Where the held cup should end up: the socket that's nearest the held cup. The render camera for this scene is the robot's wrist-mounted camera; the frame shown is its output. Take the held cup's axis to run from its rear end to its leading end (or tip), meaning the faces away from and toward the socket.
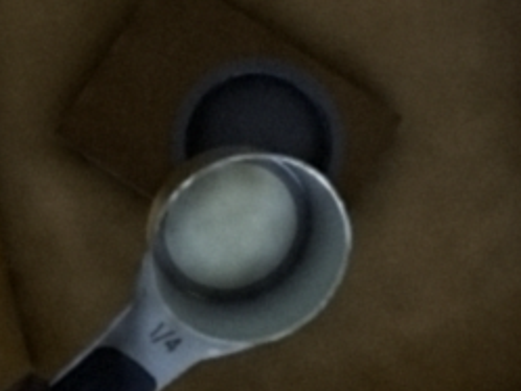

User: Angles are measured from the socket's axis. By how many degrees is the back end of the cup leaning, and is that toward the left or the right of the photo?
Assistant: 7.2°, toward the right.

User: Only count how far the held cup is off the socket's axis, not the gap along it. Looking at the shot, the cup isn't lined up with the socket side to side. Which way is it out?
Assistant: Left

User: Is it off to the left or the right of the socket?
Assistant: left

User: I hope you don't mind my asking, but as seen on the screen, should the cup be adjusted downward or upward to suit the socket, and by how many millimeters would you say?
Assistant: Upward, 26.1 mm

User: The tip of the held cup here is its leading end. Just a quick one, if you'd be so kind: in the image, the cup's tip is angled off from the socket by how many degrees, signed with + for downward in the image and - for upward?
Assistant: -11.2°

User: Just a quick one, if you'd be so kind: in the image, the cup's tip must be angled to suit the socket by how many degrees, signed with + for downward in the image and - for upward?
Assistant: +11.2°

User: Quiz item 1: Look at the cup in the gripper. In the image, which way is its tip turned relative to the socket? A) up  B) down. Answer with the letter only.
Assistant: A
